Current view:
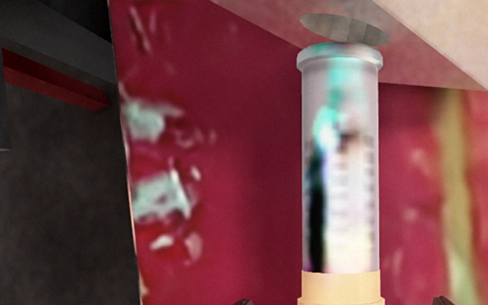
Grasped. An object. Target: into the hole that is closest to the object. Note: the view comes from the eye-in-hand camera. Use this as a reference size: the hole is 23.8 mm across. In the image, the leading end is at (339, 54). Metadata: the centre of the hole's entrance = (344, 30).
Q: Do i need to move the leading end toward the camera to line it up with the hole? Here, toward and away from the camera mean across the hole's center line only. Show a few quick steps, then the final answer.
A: Leading end at (339, 54), hole at (344, 30)
Gap along the axis ≈ 5.0 mm
Pushed straight in, it lands at (343, 36)
Its miss has a component of 5.8 px away from the camera
Scale that way ≈ 1.02 px/mm
Offset = 5.8 / 1.02 = 5.7 mm
=> Yes
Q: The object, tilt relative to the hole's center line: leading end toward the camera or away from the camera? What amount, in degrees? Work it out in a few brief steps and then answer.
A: If it were straight, the object would be seen about 77° from end-on
It's seen about 73° from end-on
Its back end leans 77 - 73 = 4° toward the camera, so its leading end points away from the camera
=> Away, 4 deg
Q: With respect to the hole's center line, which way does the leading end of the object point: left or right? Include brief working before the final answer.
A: Leading end at (339, 54)
50 mm back along its center line: (340, 239)
If it were straight, that would be at (299, 233)
The difference has a component of 40.8 px right
At about 3.68 px/mm, that's 40.8 / 3.68 = 11.1 mm
Its back end leans asin(11.1 / 50) = 13° that way, so its leading end points left
=> Left
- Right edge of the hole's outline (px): (389, 41)
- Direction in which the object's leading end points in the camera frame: [-0.01, -1.00, 0.03]
